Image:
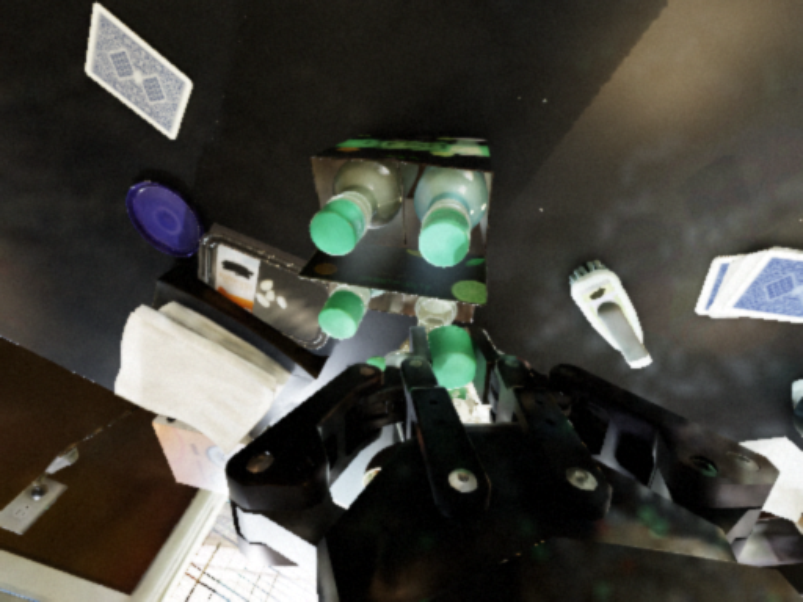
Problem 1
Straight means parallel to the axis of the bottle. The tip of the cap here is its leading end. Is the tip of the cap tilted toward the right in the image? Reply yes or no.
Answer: no
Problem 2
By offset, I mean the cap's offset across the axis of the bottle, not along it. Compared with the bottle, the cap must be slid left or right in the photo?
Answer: Left
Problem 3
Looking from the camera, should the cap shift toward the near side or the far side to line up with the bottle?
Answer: Far side
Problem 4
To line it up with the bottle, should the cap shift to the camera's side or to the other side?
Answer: the other side
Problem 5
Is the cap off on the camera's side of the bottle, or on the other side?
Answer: the camera's side
